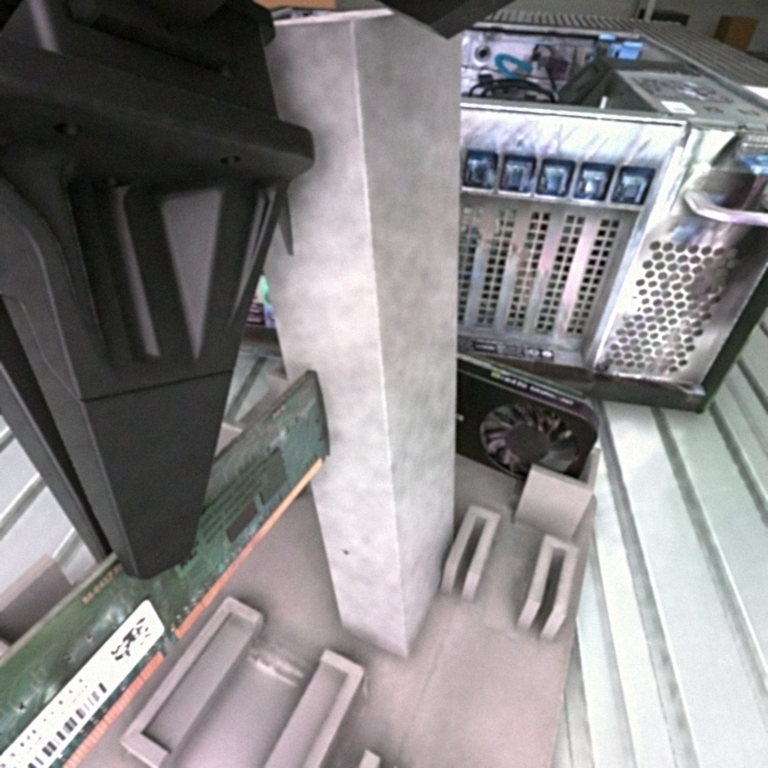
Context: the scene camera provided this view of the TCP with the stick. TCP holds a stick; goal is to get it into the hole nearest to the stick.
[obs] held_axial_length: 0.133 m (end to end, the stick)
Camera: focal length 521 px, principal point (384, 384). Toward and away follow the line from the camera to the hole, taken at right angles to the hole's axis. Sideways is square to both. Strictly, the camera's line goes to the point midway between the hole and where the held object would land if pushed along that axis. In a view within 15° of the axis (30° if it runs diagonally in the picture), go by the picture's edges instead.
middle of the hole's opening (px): (320, 415)
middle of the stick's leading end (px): (318, 416)
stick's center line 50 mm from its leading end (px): (186, 559)
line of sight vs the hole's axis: 52°
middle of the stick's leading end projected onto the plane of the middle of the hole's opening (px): (322, 411)
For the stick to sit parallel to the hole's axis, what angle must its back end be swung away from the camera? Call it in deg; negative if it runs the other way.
1
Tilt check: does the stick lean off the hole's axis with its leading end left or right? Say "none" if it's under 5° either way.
none
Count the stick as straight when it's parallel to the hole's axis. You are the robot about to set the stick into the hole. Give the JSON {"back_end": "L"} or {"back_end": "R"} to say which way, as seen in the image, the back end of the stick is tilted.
{"back_end": "L"}
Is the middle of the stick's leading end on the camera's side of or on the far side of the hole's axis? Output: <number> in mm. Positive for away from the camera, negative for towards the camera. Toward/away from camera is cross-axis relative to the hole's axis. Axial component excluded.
-2.2
